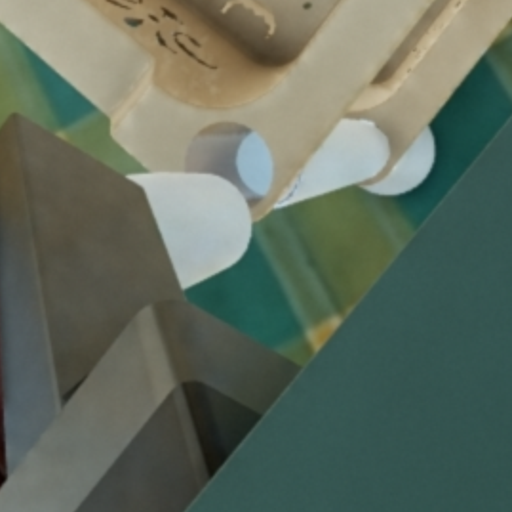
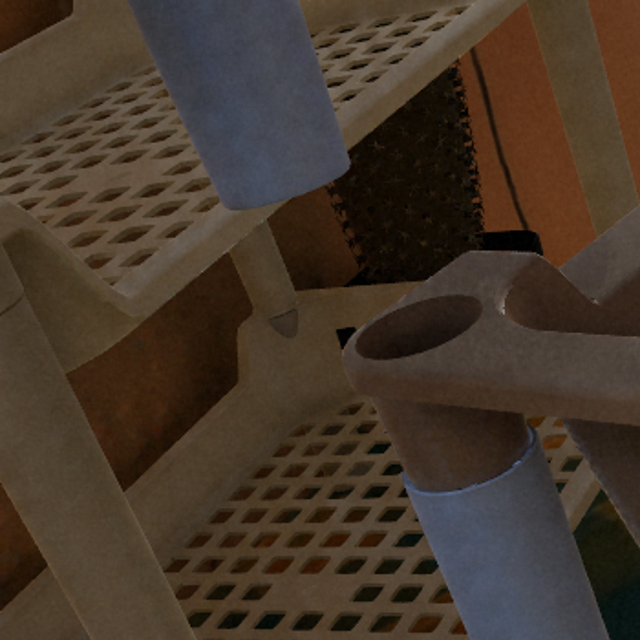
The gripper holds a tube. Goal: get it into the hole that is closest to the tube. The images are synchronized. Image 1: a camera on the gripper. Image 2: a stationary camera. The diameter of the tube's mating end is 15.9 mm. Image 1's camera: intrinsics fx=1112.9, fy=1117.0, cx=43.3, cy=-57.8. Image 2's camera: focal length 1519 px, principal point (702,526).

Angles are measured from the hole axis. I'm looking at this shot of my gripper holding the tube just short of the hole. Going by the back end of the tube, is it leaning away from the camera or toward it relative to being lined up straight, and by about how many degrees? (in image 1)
Away from the camera, 5.1°

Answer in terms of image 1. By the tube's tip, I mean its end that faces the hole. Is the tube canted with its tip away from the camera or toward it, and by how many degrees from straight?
Tip toward the camera, 5.1°

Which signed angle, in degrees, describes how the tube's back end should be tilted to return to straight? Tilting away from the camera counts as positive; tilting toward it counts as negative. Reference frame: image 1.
-5.1°

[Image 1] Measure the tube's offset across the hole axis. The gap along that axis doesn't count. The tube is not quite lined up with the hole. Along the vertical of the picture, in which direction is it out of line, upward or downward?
Downward

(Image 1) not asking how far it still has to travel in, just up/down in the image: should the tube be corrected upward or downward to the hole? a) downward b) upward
b

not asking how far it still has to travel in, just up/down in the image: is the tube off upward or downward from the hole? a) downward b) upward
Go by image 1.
a

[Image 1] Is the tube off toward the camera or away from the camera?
toward the camera
